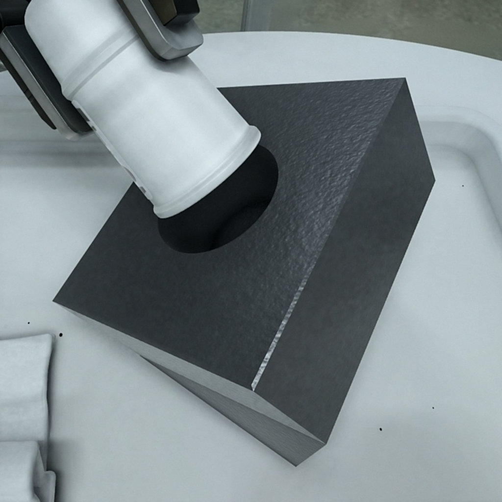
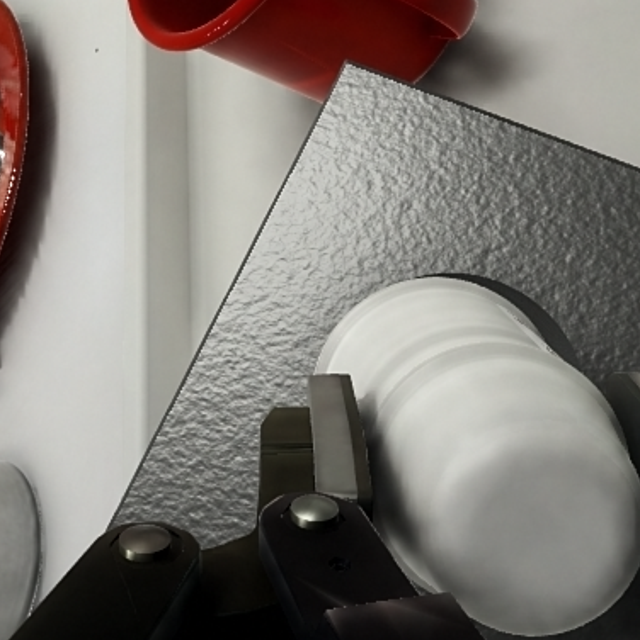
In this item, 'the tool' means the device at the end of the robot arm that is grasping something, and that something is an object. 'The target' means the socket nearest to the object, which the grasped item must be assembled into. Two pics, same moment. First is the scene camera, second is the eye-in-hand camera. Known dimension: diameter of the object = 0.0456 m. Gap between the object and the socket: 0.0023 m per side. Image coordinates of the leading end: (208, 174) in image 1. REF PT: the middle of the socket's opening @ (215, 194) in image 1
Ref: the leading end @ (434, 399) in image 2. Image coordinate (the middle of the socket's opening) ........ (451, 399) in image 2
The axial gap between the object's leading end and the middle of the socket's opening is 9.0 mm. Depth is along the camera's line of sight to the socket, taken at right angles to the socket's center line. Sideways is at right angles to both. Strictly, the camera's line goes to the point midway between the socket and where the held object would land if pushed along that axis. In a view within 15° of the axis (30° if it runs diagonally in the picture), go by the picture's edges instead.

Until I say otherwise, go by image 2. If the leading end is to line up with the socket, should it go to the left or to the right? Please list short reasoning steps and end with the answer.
Leading end at (434, 399), socket at (451, 399)
Gap along the axis ≈ 9.0 mm
Pushed straight in, it lands at (437, 404)
Its miss has a component of 13.8 px to the left
Scale that way ≈ 5.25 px/mm
Offset = 13.8 / 5.25 = 2.6 mm
Final answer: right
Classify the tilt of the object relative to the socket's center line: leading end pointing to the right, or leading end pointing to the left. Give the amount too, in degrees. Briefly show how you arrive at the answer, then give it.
Leading end at (434, 399)
50 mm back along its center line: (494, 478)
If it were straight, that would be at (405, 356)
The difference has a component of 80.0 px to the right
At about 7.2 px/mm, that's 80.0 / 7.2 = 11.1 mm
Its tail end leans asin(11.1 / 50) = 13° that way, so its leading end points to the left
Final answer: left, 13°
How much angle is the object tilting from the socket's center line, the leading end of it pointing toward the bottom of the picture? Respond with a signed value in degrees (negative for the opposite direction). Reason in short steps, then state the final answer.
Leading end at (434, 399)
50 mm back along its center line: (494, 478)
If it were straight, that would be at (405, 356)
The difference has a component of 121.6 px toward the bottom of the picture
At about 7.22 px/mm, that's 121.6 / 7.22 = 16.8 mm
Its tail end leans asin(16.8 / 50) = 20° that way, so its leading end points toward the top of the picture
Final answer: -20
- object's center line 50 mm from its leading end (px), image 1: (106, 50)
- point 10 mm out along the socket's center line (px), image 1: (200, 176)
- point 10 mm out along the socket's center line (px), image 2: (447, 392)
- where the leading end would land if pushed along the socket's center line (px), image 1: (221, 190)
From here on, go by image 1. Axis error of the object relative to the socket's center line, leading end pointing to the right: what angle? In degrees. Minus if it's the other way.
1
